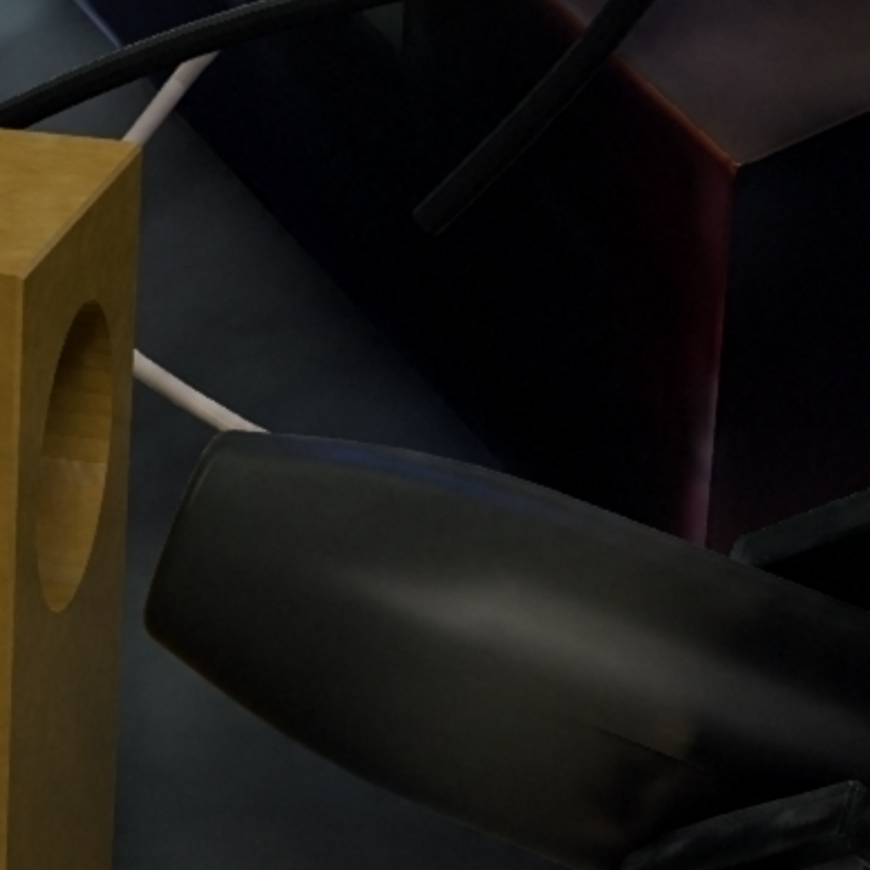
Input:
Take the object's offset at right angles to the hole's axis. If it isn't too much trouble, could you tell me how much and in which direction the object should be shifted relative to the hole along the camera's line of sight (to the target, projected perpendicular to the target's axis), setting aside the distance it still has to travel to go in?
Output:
3.9 mm toward the camera

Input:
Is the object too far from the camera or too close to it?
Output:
Too far from the camera, by 3.9 mm.

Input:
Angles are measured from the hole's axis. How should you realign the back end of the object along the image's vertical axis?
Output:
Tilt it up

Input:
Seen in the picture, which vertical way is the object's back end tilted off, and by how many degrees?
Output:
Down, 14°

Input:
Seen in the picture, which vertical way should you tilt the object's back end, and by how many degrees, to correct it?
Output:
Up, 14°

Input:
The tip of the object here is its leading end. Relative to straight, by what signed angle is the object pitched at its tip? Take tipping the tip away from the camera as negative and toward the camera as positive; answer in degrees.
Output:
+6°

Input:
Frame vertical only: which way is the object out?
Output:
Toward the bottom

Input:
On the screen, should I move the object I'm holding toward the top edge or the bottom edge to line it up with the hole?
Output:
top

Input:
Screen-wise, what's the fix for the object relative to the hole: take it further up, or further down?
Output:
Take it further up on the screen.
